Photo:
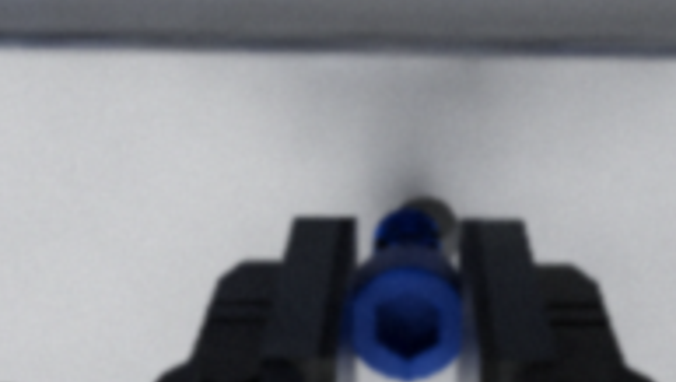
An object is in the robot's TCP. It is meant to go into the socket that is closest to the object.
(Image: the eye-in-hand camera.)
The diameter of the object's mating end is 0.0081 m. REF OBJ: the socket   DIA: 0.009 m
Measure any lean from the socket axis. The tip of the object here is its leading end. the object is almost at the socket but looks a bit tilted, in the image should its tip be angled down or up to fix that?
its tip should be angled down.
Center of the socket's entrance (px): (425, 233)
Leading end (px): (406, 238)
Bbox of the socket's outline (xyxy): [389, 197, 460, 268]
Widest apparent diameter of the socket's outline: 72 px
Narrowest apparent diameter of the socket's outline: 70 px
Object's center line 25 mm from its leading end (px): (407, 314)
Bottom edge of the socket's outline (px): (425, 269)
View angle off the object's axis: 18.5°
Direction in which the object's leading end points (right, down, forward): [-0.01, -0.16, 0.99]
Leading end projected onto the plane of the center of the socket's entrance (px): (406, 233)
